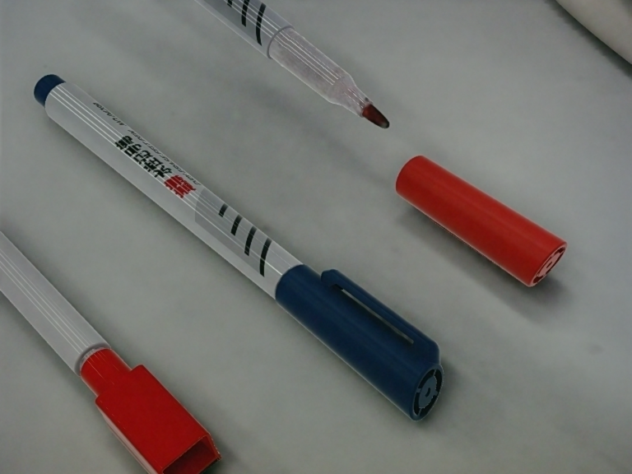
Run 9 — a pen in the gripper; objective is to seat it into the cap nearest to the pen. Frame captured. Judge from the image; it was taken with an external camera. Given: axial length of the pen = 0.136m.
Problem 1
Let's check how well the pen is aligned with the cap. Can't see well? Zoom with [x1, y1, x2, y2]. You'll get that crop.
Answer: [280, 50, 490, 260]
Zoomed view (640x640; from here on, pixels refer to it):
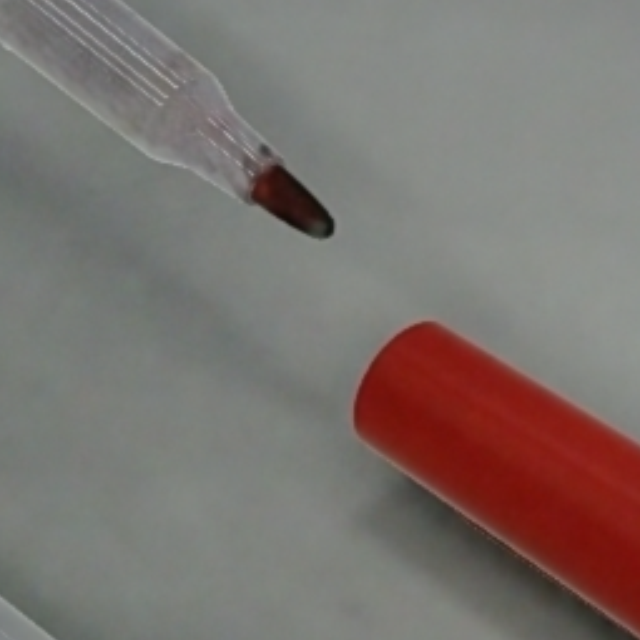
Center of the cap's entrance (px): [400, 382]
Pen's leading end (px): [331, 233]
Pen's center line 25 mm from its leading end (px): [103, 54]
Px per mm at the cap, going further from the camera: 6.8
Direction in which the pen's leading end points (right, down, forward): [0.70, 0.61, -0.37]
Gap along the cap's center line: 9.3 mm
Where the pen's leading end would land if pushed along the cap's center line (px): [419, 288]

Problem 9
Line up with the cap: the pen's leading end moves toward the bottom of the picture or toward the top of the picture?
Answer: Down

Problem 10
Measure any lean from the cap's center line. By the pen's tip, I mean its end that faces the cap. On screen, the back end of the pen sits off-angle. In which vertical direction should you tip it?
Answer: Down

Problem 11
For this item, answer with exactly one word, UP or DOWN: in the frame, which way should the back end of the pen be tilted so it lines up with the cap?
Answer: DOWN

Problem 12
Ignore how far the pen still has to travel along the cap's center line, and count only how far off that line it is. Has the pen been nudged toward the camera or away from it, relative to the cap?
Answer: Toward it

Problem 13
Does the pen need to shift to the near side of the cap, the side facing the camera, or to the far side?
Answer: far

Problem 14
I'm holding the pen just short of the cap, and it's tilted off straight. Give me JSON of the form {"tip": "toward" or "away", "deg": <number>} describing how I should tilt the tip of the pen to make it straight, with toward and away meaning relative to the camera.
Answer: {"tip": "toward", "deg": 11.1}

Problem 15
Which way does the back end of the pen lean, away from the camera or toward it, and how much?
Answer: Toward the camera, 11.1 degrees.
